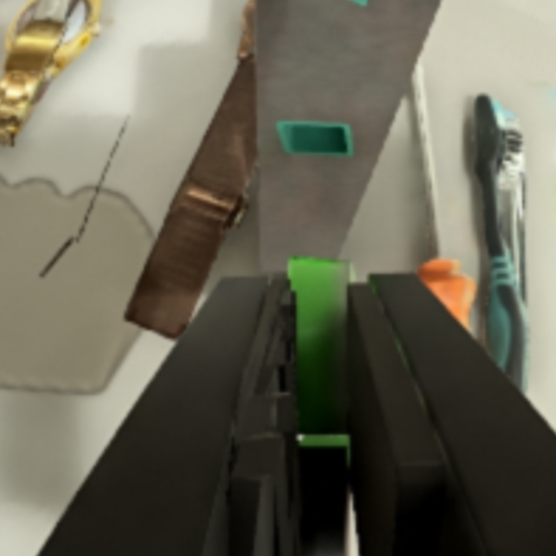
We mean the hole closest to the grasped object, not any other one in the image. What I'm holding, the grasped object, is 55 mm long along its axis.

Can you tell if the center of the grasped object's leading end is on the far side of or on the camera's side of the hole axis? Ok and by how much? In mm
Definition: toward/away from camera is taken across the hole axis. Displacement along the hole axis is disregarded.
camera's side, 6.9 mm
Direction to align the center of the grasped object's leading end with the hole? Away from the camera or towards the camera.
away
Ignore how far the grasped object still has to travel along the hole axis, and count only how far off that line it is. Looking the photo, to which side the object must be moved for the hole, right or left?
Left
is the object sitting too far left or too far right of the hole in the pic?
too far right
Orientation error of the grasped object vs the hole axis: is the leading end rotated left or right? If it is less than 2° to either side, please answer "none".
none
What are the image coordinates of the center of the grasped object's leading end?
[323, 261]
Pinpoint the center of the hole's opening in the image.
[317, 139]
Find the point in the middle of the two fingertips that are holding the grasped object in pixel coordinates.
[320, 376]
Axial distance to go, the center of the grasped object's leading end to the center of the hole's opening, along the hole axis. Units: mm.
24.2 mm
